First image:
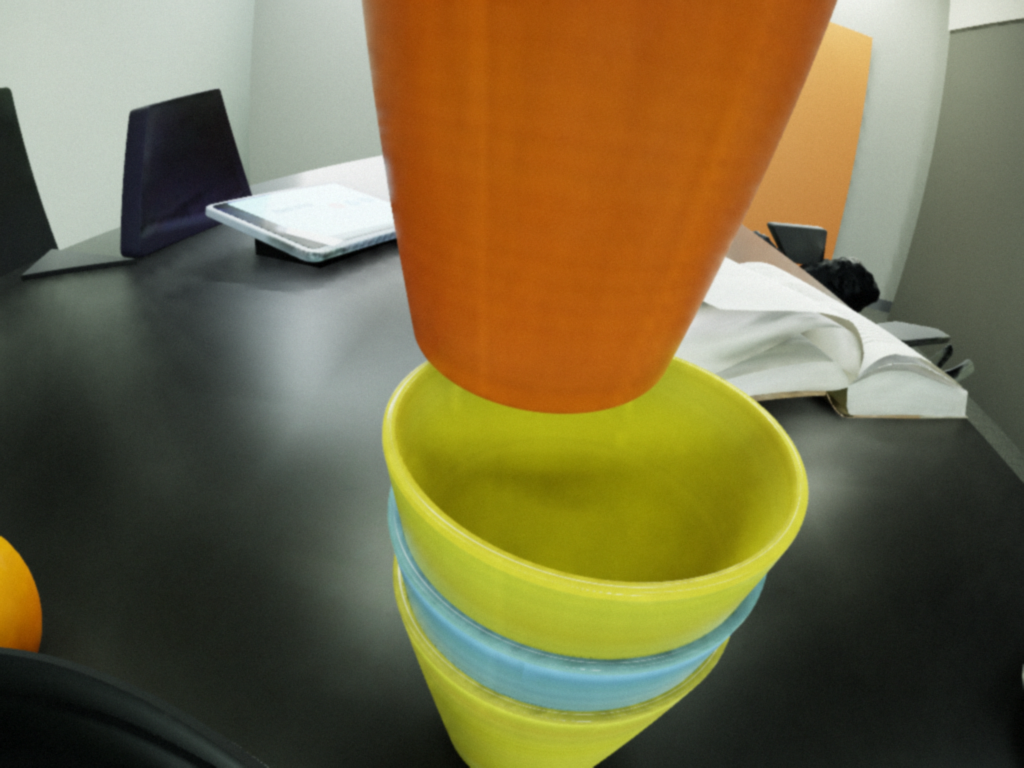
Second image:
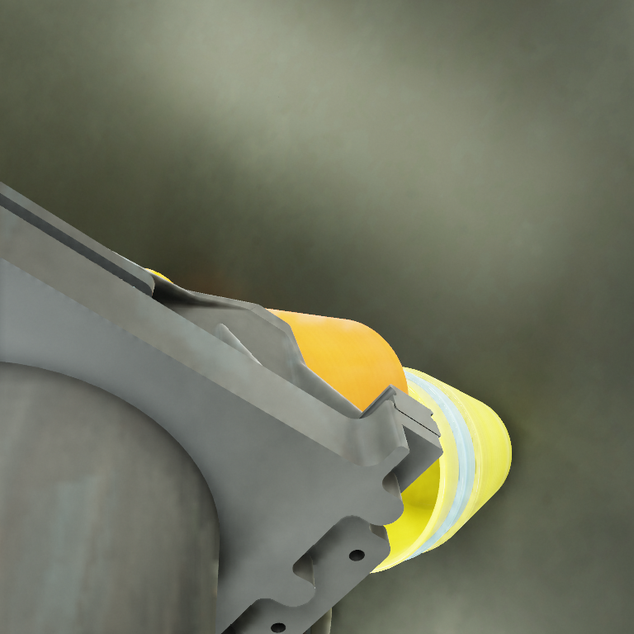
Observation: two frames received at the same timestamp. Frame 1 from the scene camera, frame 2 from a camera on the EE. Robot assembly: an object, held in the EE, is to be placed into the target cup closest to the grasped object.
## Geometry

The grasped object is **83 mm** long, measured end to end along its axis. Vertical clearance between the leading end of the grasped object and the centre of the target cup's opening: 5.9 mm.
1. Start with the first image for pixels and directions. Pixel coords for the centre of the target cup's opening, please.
(605, 422)
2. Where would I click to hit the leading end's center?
(543, 330)
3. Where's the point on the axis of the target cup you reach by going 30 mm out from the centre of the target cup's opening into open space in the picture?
(637, 260)
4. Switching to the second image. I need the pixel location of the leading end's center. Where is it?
(345, 392)
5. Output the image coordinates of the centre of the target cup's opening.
(347, 466)
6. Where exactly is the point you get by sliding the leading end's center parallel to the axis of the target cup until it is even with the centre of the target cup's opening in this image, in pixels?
(352, 392)
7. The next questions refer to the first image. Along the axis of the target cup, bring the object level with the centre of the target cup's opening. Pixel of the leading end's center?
(539, 355)
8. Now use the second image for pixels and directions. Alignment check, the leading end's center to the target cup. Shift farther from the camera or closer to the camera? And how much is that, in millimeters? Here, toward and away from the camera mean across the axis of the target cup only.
4.0 mm farther
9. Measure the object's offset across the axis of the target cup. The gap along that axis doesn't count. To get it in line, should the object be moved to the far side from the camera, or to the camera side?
To the far side from the camera, 4.0 mm.
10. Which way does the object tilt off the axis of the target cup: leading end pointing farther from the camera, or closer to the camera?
Closer
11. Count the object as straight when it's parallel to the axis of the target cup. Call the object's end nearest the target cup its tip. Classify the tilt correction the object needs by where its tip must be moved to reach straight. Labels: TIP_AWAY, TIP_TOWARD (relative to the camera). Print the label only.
TIP_AWAY
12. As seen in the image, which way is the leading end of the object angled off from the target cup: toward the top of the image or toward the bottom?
top
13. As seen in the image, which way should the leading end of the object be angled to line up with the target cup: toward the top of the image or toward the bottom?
bottom
